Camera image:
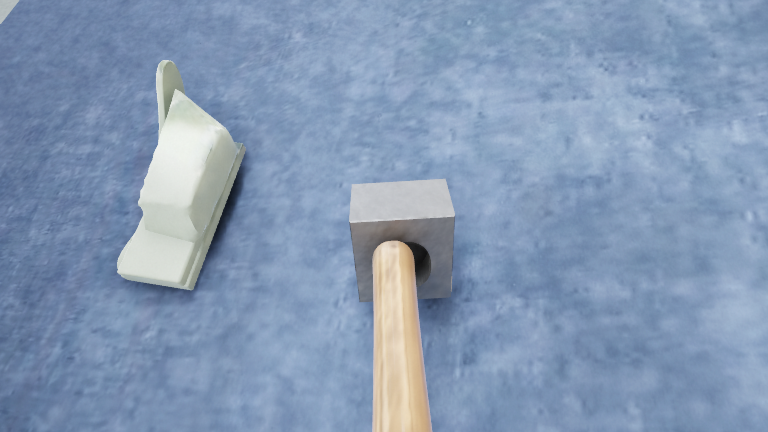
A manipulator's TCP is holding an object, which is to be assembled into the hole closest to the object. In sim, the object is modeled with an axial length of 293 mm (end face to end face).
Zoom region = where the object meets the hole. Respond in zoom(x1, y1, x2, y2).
zoom(260, 140, 530, 410)
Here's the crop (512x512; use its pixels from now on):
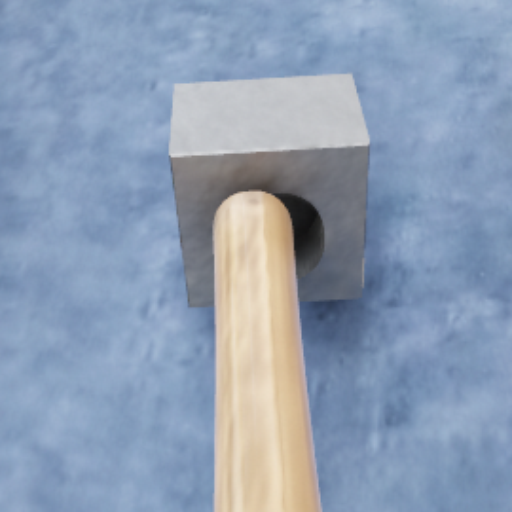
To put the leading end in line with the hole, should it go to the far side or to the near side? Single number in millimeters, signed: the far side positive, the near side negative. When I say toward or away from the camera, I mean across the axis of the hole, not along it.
7.5
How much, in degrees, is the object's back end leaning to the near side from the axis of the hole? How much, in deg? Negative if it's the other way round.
1
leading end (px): [252, 228]
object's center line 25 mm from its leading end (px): [256, 298]
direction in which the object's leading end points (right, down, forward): [-0.02, -0.57, 0.82]
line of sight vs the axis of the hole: 42°
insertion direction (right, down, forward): [-0.02, -0.58, 0.81]
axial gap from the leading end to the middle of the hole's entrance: 2.9 mm
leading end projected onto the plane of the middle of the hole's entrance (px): [252, 220]
